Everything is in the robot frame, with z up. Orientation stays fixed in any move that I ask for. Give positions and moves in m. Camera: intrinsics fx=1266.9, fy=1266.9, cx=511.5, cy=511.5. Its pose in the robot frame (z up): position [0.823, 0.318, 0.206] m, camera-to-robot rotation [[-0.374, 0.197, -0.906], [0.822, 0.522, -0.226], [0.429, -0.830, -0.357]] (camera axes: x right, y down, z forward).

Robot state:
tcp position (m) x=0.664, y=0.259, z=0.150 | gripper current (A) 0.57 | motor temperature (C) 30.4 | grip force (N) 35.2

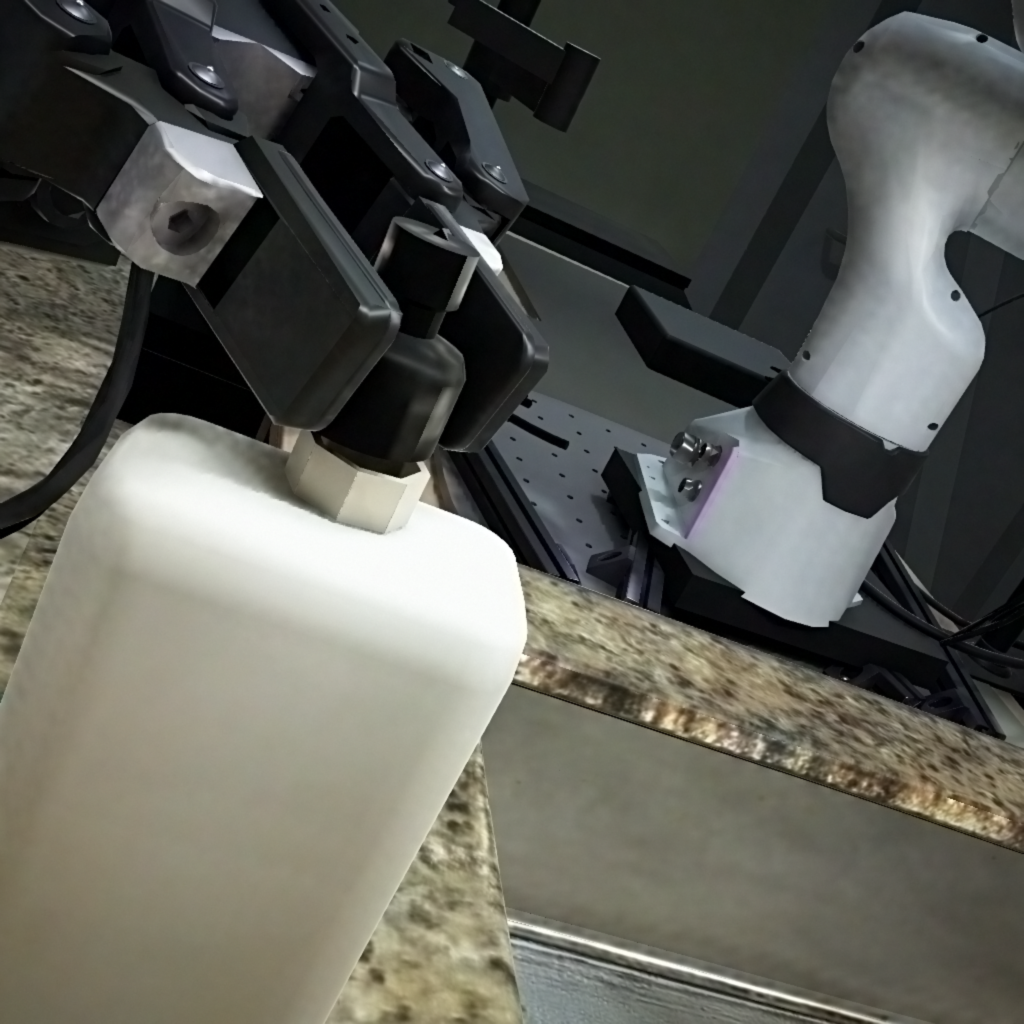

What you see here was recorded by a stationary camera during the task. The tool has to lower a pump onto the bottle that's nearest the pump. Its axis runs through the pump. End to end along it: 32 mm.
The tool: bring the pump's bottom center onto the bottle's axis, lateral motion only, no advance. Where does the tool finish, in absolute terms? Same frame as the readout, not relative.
x=0.664, y=0.262, z=0.150

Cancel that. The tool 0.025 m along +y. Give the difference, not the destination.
x=0.000, y=0.025, z=0.000
